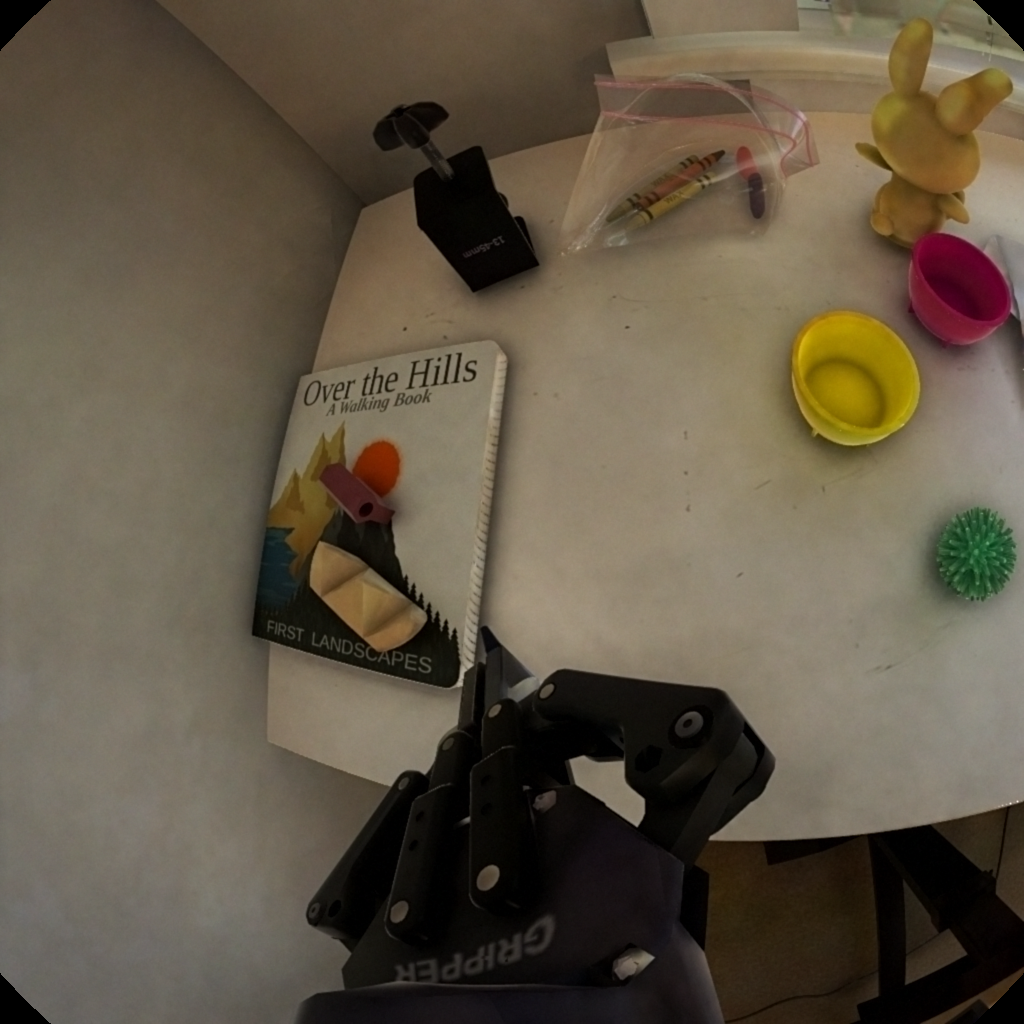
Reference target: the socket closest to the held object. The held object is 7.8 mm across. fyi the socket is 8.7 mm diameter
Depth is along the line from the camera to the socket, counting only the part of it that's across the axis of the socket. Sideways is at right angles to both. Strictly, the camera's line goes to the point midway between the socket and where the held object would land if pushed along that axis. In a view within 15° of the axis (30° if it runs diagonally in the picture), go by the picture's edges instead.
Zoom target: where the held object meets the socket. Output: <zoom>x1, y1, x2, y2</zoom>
<zoom>310, 440, 560, 690</zoom>
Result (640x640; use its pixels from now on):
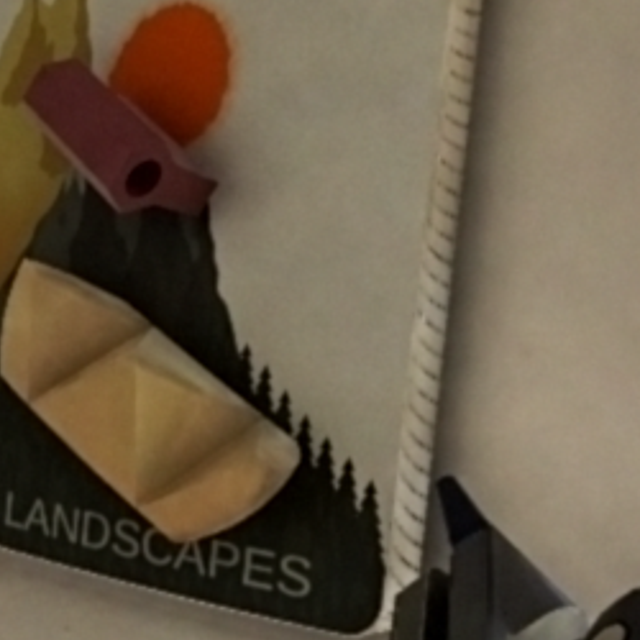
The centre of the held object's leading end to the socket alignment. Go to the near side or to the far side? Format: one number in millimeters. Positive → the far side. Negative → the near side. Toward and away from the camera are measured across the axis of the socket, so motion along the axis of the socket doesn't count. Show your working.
Leading end at (444, 480), socket at (143, 178)
Gap along the axis ≈ 86.6 mm
Pushed straight in, it lands at (135, 186)
Its miss has a component of 0.5 px to the near side
Scale that way ≈ 3.32 px/mm
Offset = 0.5 / 3.32 = 0.2 mm
=> 0.2
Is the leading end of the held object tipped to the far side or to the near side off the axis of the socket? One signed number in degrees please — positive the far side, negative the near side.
12
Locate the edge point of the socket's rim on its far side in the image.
(153, 189)
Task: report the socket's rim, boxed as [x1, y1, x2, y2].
[124, 159, 161, 197]
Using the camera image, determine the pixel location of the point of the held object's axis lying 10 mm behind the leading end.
(468, 530)
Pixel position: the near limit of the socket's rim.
(133, 168)
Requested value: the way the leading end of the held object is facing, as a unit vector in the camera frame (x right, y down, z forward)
[-0.40, -0.64, 0.66]
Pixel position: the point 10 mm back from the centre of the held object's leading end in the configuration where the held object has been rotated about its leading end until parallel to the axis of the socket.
(488, 520)
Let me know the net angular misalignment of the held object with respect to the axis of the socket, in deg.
23°
